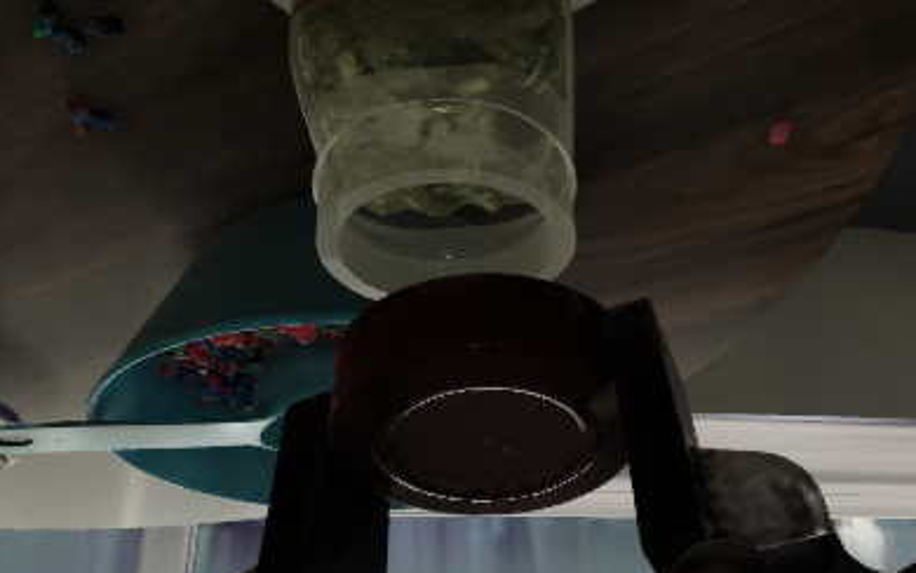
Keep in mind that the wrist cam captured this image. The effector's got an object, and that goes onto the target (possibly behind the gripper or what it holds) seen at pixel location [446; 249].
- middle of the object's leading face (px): (484, 373)
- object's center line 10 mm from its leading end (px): (485, 429)
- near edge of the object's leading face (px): (483, 270)
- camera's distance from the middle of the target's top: 12.7 cm
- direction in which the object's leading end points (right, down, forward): [-0.03, -0.74, 0.68]
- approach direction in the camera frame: [-0.04, -0.86, 0.51]
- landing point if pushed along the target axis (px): (480, 291)
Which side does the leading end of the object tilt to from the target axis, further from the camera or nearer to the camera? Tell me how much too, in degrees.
further, 11.7°
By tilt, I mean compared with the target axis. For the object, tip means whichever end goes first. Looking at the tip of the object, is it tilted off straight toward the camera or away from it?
Away
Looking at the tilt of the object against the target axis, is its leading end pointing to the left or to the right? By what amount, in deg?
right, 0.6°
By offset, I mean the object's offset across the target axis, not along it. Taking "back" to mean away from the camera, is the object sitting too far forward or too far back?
too far back
